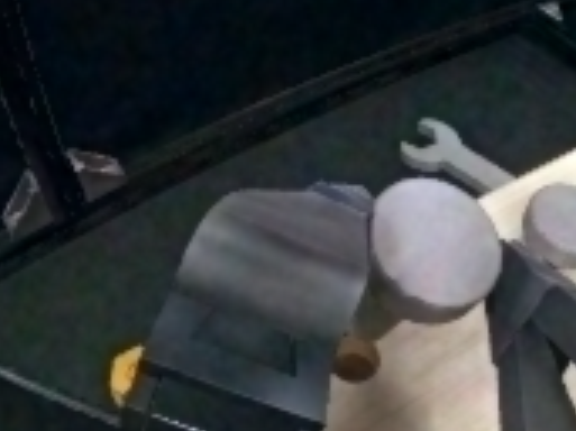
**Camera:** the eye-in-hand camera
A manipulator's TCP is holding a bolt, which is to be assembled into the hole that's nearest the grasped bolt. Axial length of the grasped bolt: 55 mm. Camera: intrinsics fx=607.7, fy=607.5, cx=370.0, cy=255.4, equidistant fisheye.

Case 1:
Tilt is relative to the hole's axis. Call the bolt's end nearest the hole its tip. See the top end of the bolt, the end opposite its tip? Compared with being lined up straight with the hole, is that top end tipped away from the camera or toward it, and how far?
Toward the camera, 7 degrees.
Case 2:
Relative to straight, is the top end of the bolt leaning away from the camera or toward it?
It leans 7 degrees toward the camera.
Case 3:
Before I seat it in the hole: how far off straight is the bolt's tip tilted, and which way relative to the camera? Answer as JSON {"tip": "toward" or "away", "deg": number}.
{"tip": "away", "deg": 7}
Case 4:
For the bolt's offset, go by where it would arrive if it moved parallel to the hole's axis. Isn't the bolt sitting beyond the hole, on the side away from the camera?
Yes
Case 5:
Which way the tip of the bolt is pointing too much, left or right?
It points too much to the left.
